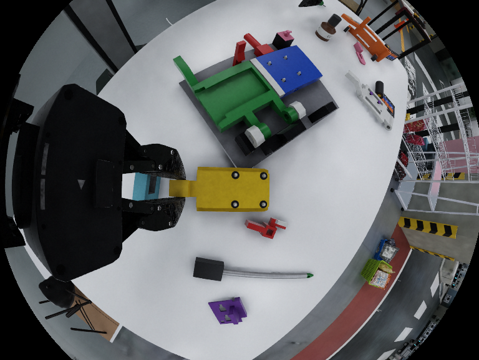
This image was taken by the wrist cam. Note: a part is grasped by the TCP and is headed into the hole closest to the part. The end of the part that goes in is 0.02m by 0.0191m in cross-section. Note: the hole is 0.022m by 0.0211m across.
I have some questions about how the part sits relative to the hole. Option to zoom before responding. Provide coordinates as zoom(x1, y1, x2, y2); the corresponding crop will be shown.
zoom(130, 130, 240, 240)
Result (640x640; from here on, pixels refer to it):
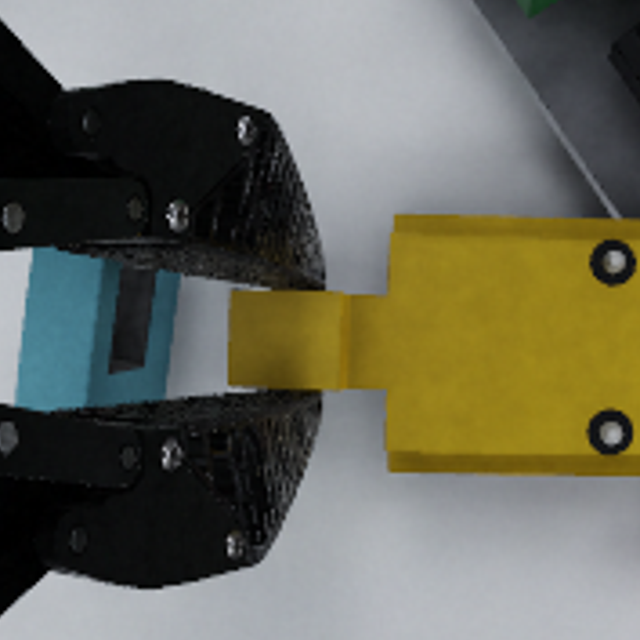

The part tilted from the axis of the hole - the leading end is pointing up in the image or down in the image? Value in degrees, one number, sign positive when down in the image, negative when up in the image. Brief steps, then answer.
Leading end at [240, 338]
50 mm back along its center line: [470, 344]
If it were straight, that would be at [467, 375]
The difference has a component of 30.3 px up in the image
At about 4.77 px/mm, that's 30.3 / 4.77 = 6.4 mm
Its back end leans asin(6.4 / 50) = 7° that way, so its leading end points down in the image
Answer: +7

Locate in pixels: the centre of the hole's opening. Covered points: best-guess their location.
[133, 317]

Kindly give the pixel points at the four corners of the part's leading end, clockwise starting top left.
[229, 288], [253, 294], [251, 384], [227, 387]

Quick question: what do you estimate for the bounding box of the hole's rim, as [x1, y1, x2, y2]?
[109, 266, 156, 369]

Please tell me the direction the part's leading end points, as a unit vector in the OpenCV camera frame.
[-0.99, -0.02, -0.12]

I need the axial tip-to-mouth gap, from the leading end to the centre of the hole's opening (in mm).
26.7 mm

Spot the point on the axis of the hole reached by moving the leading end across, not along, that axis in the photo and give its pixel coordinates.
[244, 336]

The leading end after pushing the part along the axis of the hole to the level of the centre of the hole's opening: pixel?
[128, 318]
